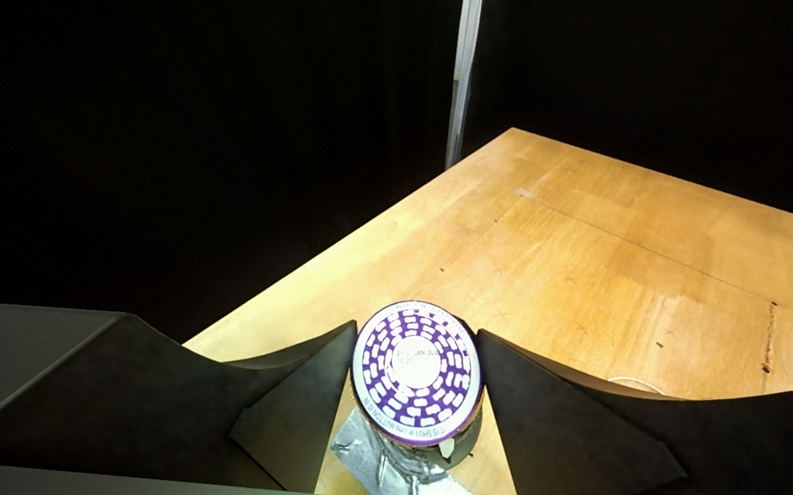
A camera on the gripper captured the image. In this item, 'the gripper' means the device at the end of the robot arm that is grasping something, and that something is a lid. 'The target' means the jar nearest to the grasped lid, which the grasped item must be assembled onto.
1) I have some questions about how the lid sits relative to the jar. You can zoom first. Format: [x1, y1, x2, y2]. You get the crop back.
[270, 200, 530, 460]
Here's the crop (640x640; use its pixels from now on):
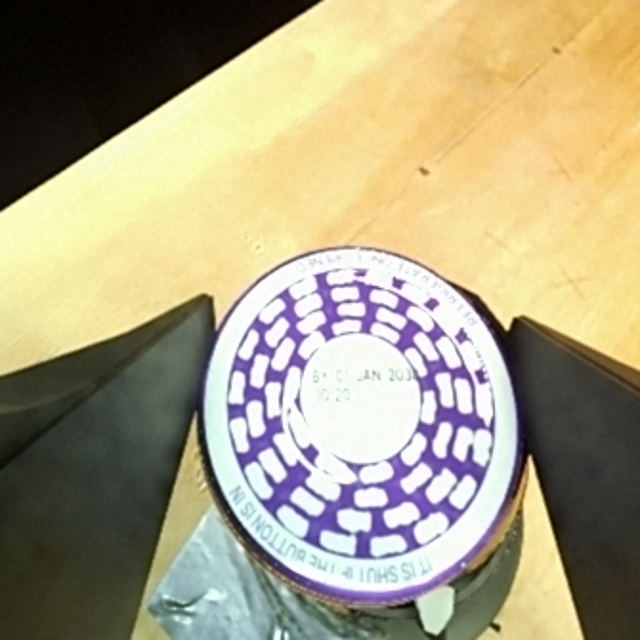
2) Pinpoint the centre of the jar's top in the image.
(399, 386)
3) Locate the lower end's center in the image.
(356, 402)
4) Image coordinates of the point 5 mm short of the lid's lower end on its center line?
(359, 397)
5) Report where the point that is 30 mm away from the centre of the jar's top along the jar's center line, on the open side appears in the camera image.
(409, 339)
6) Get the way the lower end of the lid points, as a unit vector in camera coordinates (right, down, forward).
[-0.06, 0.61, 0.79]
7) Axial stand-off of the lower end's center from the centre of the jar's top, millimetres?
7.4 mm
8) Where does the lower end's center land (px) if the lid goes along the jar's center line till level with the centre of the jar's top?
(356, 411)
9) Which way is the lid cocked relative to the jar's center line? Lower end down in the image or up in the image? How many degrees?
Up, 2.1°
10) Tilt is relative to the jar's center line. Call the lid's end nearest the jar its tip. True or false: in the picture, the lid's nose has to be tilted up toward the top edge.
False
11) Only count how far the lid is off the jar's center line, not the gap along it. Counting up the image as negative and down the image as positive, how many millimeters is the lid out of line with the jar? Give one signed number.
+5.2 mm
